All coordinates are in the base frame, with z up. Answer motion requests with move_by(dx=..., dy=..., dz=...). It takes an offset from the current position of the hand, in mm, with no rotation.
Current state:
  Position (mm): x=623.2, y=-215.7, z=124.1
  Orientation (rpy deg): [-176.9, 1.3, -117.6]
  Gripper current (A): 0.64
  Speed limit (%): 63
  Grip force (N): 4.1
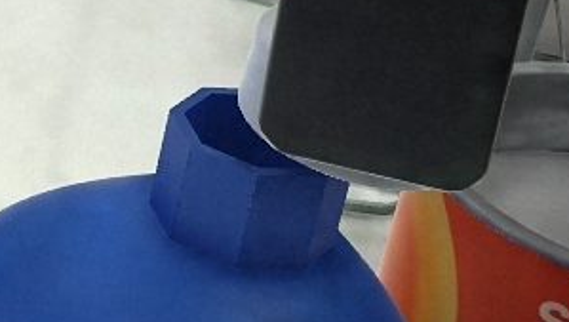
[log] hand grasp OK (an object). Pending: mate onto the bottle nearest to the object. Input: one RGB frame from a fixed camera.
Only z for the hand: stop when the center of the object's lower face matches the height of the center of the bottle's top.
move_by(dx=0.0, dy=0.0, dz=-3.6)

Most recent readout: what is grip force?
4.1 N

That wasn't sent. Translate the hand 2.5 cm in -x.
move_by(dx=-25.0, dy=0.0, dz=0.0)
